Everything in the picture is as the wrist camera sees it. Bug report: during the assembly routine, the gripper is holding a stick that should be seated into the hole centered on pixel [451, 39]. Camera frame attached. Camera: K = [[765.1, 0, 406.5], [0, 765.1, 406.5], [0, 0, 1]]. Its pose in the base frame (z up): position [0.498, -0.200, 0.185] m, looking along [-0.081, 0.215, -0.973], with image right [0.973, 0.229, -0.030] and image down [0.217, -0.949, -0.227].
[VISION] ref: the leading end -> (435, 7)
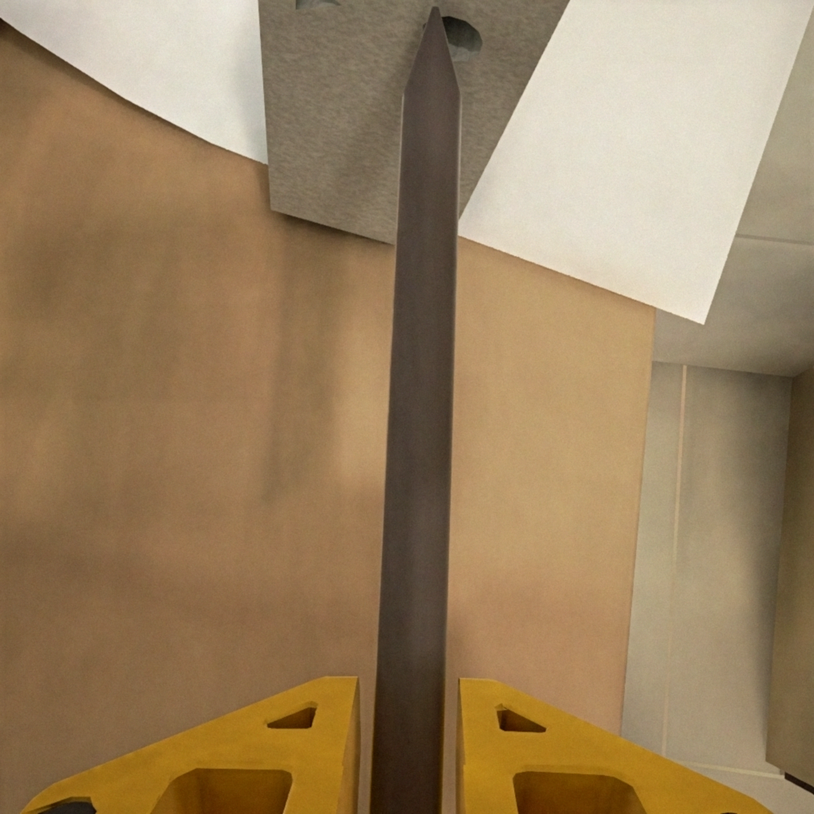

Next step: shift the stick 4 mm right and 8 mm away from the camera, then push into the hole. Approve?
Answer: No. Tilt the stick's tail end 11° left, pivoting on its leading end. Then make that move, and slide it straight in.
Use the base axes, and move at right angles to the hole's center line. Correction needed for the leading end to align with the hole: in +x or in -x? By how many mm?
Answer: +x, 2 mm
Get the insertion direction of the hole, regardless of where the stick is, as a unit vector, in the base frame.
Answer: [0.00, 1.00, 0.00]
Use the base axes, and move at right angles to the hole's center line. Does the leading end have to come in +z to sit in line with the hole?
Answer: no
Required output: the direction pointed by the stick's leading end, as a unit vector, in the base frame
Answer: [-0.19, 0.98, 0.01]
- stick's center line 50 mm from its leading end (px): (422, 337)
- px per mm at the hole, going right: 6.5
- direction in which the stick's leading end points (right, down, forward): [0.04, -0.97, 0.22]
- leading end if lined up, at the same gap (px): (449, 48)
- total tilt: 11°
